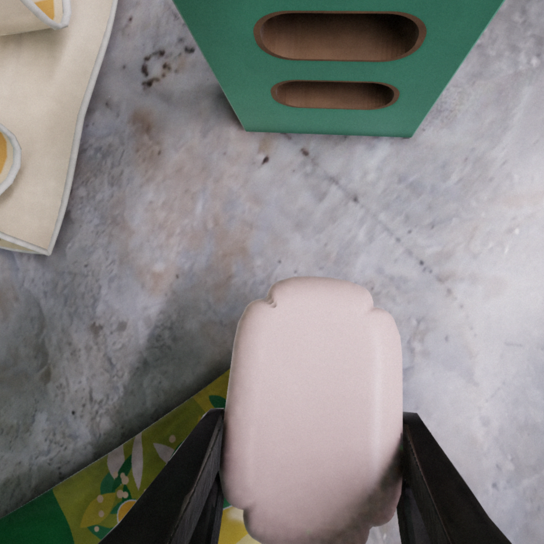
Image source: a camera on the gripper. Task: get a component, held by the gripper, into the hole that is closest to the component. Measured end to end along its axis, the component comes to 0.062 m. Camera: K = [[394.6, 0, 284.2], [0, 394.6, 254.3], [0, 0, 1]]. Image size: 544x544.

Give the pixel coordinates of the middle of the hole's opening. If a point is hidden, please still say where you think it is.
(337, 38)

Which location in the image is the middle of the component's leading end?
(320, 279)

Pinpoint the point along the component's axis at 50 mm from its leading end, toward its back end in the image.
(306, 491)

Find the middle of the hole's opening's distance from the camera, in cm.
12.3 cm

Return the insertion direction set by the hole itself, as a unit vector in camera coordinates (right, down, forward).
[0.07, -1.00, 0.03]

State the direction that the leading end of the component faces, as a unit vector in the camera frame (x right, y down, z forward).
[0.09, -0.94, 0.33]

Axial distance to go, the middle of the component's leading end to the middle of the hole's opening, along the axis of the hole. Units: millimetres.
65.5 mm

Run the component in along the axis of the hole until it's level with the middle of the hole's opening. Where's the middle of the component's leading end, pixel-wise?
(336, 39)

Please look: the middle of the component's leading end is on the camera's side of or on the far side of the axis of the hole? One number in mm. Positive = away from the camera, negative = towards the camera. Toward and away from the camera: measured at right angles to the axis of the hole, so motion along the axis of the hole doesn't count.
+0.3

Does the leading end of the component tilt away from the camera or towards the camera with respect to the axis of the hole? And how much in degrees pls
away, 17.8°

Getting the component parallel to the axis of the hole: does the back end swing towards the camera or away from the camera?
away
